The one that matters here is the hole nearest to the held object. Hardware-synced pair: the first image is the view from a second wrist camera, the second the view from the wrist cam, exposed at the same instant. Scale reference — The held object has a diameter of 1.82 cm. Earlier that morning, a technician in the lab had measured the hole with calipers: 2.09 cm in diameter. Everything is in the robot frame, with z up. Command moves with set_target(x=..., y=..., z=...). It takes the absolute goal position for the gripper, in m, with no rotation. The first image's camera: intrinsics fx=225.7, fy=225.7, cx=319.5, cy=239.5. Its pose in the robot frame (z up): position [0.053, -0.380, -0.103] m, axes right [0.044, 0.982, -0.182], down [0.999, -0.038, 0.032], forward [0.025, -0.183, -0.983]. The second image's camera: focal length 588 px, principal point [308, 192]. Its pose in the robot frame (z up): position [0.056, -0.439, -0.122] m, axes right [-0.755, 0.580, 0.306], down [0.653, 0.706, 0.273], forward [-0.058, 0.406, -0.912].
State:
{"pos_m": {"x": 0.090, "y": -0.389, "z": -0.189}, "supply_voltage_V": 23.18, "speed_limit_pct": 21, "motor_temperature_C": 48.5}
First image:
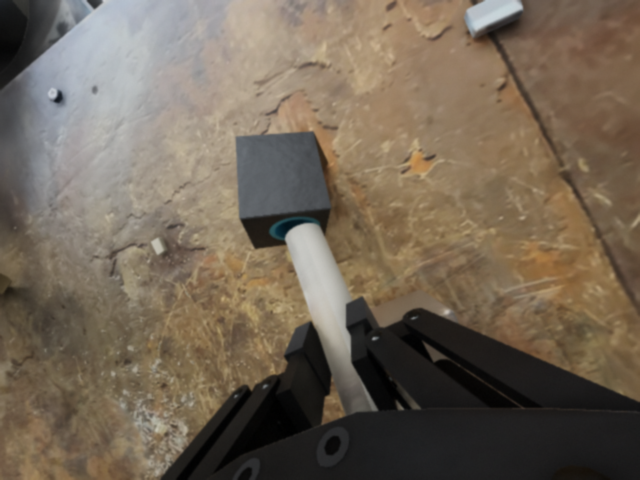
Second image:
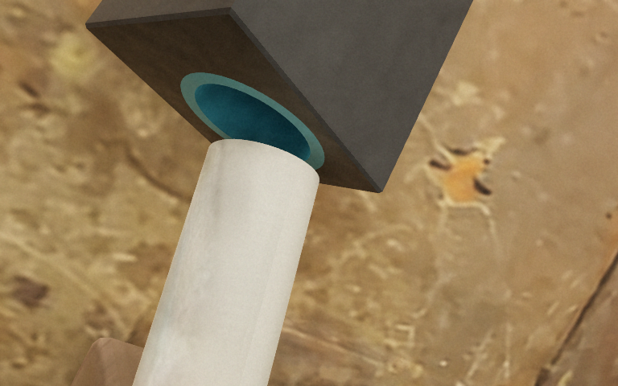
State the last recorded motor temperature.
48.5 C

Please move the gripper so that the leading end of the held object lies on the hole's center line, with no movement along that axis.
set_target(x=0.092, y=-0.393, z=-0.191)
